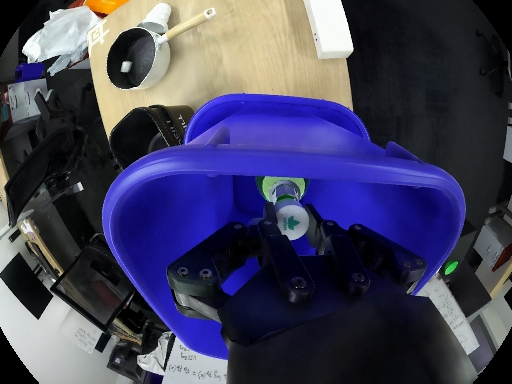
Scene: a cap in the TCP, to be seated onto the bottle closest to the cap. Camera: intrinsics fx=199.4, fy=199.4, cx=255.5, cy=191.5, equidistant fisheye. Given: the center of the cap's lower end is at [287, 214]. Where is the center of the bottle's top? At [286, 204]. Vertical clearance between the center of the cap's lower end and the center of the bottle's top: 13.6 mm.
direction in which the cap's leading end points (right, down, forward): [0.00, -0.20, 0.98]
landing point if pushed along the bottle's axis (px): [286, 206]
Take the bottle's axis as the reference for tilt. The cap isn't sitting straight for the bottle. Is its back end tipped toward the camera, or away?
Toward
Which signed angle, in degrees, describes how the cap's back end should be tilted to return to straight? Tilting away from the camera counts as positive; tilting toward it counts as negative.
+15°
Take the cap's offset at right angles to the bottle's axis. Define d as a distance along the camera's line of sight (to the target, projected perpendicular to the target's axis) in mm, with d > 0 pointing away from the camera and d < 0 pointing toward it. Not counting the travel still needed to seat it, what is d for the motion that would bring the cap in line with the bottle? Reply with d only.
-2.3
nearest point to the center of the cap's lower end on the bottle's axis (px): [286, 212]
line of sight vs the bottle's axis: 31°
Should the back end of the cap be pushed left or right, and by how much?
Left, 7°
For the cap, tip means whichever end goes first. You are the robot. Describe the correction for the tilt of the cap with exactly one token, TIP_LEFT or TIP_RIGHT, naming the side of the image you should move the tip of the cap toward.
TIP_RIGHT
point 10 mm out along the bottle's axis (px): [286, 210]
